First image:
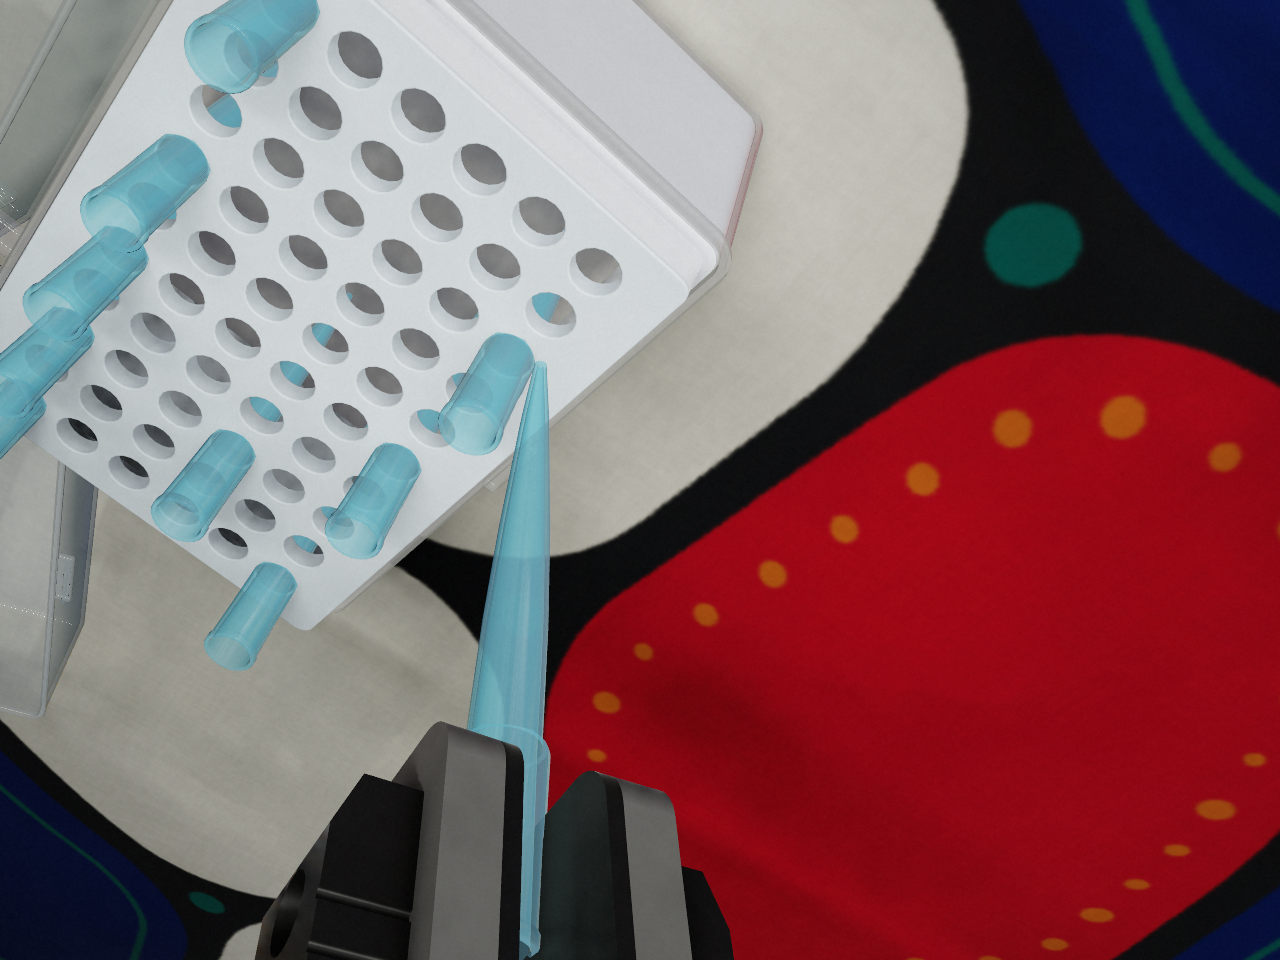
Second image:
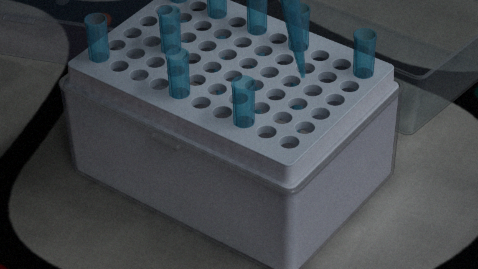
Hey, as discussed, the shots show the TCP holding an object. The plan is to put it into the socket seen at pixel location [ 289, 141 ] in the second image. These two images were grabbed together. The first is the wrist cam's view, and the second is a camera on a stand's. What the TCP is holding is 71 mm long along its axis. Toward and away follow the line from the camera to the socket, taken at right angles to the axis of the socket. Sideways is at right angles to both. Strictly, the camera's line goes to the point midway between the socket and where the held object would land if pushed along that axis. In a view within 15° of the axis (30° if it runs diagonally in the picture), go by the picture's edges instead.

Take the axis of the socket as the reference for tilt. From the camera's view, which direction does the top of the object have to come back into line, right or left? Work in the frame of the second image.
Right
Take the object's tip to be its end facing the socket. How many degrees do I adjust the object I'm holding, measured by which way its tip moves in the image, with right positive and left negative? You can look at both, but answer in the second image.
-7.2°
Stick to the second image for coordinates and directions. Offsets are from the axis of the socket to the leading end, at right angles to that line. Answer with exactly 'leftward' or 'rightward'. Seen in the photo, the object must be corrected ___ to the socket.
leftward
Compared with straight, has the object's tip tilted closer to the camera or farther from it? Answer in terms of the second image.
Farther from the camera.
